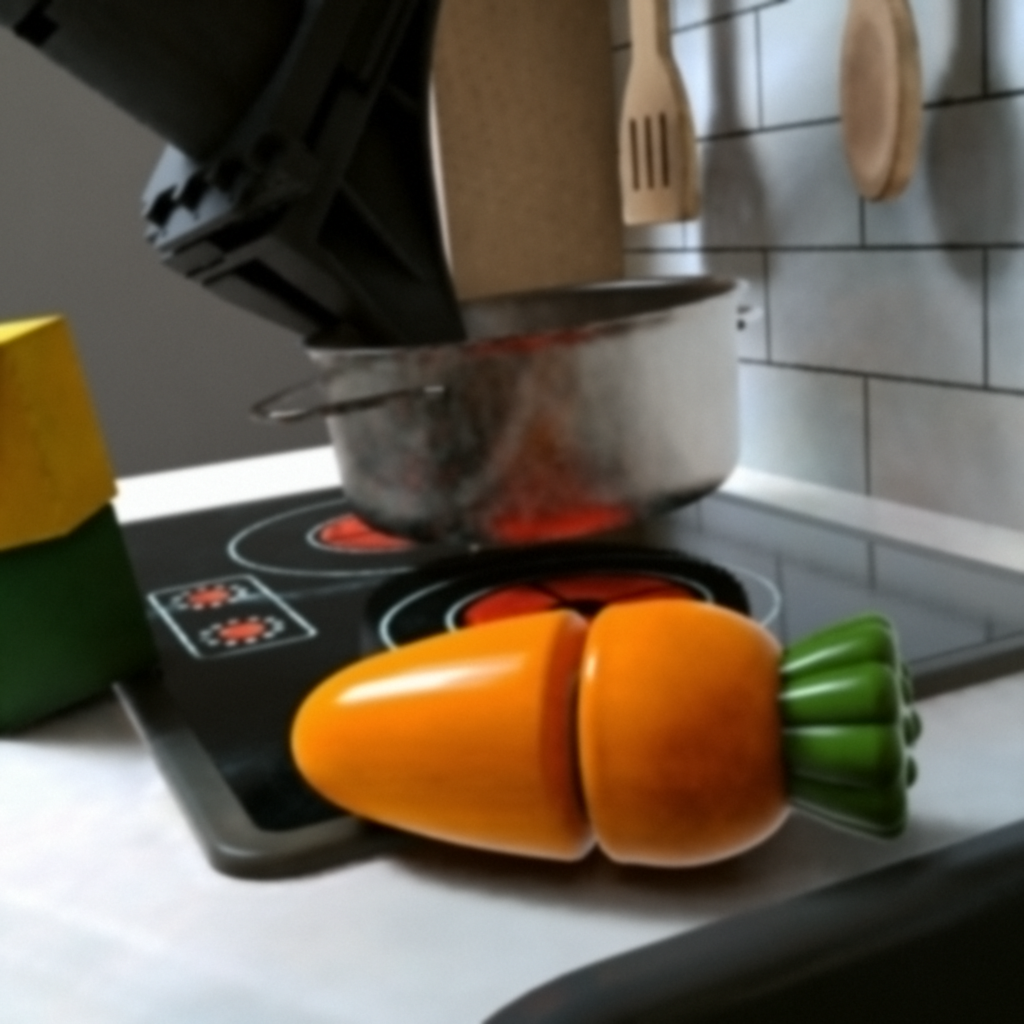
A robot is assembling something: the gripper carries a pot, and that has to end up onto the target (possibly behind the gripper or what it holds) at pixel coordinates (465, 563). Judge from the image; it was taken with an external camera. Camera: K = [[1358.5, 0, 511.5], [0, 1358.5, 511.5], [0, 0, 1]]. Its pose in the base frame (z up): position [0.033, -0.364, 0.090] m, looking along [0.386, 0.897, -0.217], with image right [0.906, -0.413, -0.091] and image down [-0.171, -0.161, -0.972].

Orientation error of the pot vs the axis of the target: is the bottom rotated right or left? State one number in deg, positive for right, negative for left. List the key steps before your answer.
Bottom at (545, 496)
50 mm back along its center line: (522, 317)
If it were straight, that would be at (529, 316)
The difference has a component of 7.8 px left
At about 3.69 px/mm, that's 7.8 / 3.69 = 2.1 mm
Its rear end leans asin(2.1 / 50) = 2° that way, so its bottom points right
Answer: 2

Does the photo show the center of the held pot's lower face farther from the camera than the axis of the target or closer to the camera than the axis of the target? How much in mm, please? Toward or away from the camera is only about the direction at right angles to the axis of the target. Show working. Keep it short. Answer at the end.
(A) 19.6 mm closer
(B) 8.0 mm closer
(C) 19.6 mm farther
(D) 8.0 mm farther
Bottom at (545, 496), target at (465, 563)
Gap along the axis ≈ 12.2 mm
Pushed straight on, it lands at (549, 538)
Its miss has a component of 17.4 px farther from the camera
Scale that way ≈ 0.89 px/mm
Offset = 17.4 / 0.89 = 19.6 mm
Answer: C

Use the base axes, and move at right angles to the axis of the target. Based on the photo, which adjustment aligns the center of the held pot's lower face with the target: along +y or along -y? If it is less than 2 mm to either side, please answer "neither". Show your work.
Move right ≈ -23.4 mm, along [0.92, -0.39, 0.00]
Move farther from the camera ≈ -19.5 mm, along [0.39, 0.92, 0.00]
y: -23.4 × -0.39 + -19.5 × 0.92 = -8.8 mm
Answer: -y

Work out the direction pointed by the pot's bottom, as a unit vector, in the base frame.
[0.05, 0.00, -1.00]

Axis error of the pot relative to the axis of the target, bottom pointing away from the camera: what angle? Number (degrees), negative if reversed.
1

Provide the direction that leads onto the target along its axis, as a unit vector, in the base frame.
[0.00, 0.00, -1.00]
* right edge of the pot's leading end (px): (724, 471)
